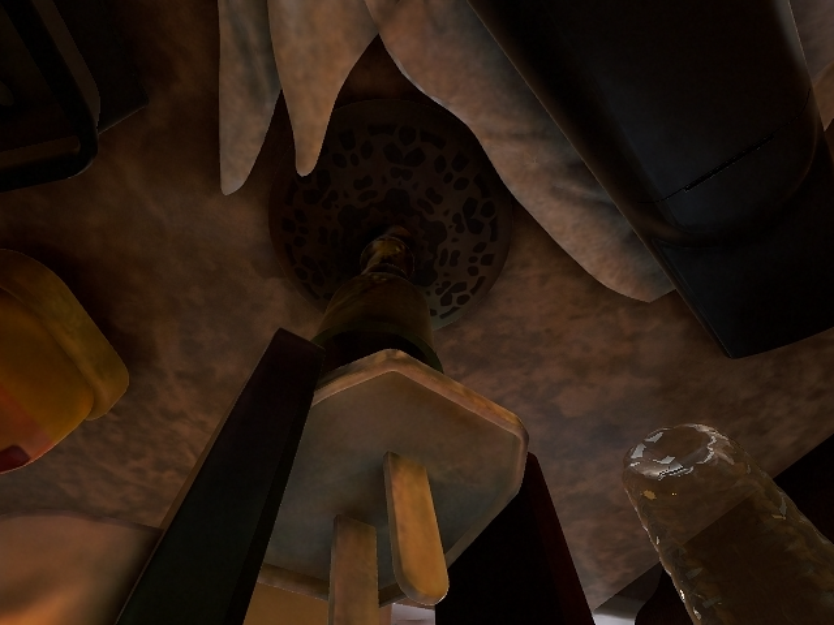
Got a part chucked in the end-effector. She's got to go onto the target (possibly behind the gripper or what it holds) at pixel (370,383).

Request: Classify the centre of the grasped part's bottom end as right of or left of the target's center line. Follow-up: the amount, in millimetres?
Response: 3.3 mm right

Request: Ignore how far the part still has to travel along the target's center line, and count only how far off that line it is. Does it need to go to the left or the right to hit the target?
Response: left

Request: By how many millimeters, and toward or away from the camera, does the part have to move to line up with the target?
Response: 2.1 mm away from the camera.

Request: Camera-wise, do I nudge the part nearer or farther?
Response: farther

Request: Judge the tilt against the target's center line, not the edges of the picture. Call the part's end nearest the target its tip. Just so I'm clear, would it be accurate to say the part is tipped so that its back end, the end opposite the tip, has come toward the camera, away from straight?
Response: Yes
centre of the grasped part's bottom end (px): x=378, y=485
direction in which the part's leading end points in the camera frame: [-0.14, -0.37, 0.92]
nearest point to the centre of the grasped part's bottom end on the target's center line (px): x=354, y=493
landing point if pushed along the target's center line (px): x=387, y=376
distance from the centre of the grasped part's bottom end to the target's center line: 3.9 mm
